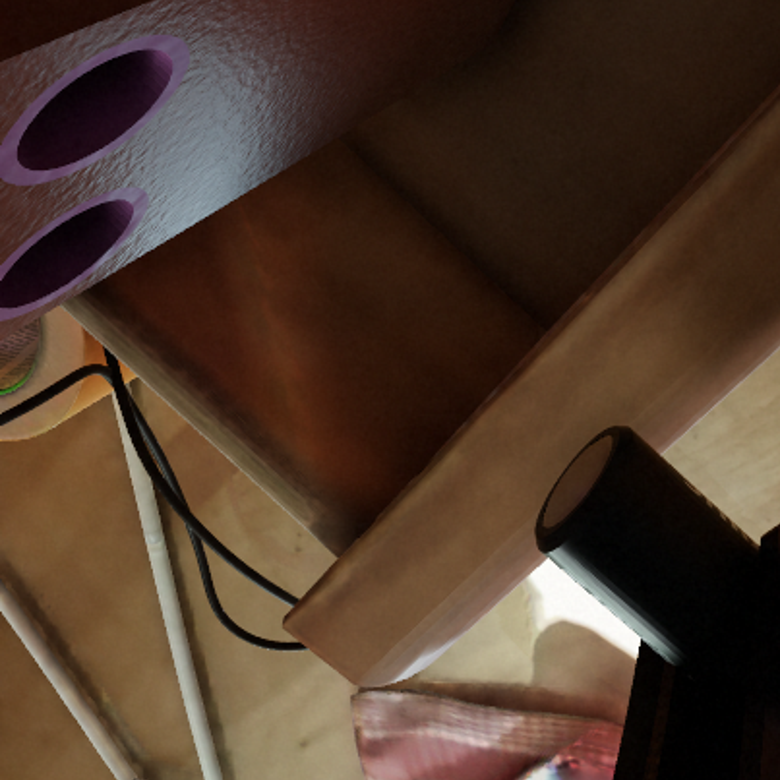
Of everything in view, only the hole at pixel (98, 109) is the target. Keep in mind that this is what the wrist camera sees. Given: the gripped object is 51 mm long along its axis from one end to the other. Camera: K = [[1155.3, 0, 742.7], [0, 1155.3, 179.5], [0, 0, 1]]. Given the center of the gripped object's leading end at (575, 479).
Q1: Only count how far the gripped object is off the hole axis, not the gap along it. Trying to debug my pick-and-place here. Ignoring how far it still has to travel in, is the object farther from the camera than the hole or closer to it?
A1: Farther

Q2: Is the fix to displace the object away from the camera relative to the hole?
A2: No

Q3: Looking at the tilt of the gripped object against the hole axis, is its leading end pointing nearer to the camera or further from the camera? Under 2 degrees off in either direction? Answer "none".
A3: Nearer

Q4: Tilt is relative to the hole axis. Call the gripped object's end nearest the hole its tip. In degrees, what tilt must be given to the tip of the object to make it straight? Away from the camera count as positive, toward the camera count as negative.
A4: +15°
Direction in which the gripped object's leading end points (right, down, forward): [-0.70, -0.67, -0.23]
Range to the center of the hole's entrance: 12.0 cm
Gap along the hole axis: 54.5 mm
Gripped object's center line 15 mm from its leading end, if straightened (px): (693, 584)
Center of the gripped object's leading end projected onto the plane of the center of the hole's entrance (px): (158, 104)
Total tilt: 16 degrees
